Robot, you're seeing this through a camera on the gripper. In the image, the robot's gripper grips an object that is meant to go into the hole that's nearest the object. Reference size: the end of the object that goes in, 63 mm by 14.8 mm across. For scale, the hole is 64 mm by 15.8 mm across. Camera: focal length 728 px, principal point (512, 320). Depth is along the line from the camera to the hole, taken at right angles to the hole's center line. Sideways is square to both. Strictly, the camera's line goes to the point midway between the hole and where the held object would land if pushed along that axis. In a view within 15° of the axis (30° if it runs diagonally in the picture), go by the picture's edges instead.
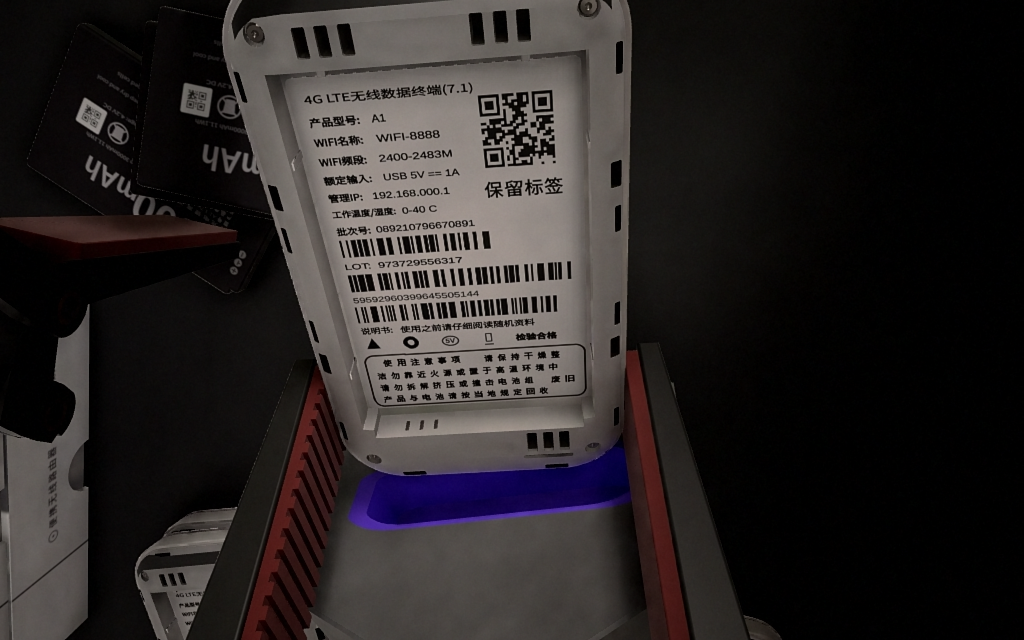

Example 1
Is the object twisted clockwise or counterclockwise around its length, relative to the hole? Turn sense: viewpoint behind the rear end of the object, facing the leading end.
Counterclockwise
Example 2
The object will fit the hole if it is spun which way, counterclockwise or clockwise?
clockwise
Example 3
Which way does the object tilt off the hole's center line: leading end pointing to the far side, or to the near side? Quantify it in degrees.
1° to the near side
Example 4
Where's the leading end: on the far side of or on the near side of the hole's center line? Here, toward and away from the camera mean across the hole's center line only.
Far side
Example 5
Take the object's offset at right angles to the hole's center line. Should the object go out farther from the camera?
No
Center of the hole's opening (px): (496, 485)
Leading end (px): (488, 459)
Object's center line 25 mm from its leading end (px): (476, 378)
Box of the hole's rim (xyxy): [367, 446, 635, 524]
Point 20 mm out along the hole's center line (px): (472, 431)
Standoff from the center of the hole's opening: 4.0 mm
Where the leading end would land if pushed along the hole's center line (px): (492, 469)
